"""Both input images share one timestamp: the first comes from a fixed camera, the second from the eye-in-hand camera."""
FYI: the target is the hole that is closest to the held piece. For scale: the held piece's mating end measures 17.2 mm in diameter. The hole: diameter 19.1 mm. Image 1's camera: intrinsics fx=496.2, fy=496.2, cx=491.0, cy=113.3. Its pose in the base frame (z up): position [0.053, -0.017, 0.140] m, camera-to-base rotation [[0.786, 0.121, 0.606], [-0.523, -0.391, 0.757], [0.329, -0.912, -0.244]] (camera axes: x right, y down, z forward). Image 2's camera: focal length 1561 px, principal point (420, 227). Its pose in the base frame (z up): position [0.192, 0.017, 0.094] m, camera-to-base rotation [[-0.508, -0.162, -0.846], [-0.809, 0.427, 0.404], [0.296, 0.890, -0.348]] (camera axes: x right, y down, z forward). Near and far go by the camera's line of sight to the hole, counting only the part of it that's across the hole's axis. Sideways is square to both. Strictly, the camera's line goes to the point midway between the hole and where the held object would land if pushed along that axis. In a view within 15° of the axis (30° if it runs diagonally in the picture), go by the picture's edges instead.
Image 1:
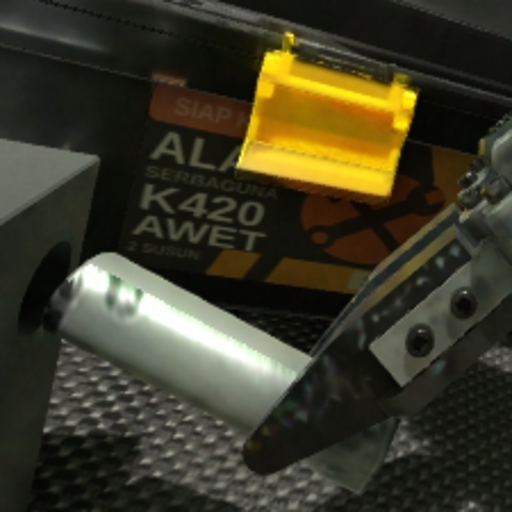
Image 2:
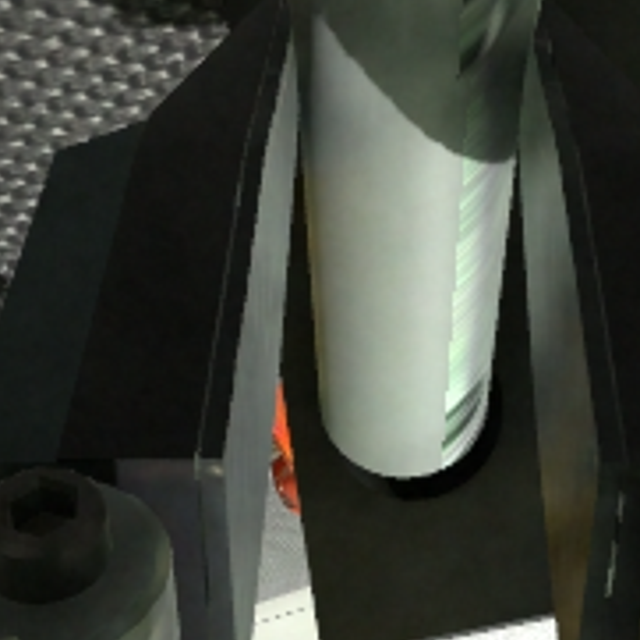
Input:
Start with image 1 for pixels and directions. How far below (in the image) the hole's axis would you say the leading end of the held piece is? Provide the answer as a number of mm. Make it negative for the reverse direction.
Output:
-0.4
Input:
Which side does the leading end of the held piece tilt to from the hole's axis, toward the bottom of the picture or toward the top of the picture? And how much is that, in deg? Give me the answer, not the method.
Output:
Up, 21°
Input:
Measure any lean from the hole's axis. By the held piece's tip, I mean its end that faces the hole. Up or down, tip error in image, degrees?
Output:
Up 21°
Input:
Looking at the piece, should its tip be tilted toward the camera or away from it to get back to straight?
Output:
toward
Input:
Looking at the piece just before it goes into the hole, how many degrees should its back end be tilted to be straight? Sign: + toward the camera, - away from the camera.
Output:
-7°
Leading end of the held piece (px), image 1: (78, 288)
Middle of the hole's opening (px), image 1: (46, 287)
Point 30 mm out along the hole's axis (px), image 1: (208, 303)
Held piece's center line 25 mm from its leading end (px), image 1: (186, 344)
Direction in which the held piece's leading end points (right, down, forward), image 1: [-0.86, -0.51, -0.08]
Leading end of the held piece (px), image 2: (403, 405)
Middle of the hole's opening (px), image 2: (415, 410)
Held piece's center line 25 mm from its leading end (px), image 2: (406, 276)
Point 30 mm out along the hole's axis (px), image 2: (338, 349)
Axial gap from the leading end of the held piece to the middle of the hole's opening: 5.3 mm
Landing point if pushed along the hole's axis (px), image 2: (415, 414)
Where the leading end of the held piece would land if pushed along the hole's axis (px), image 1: (47, 285)
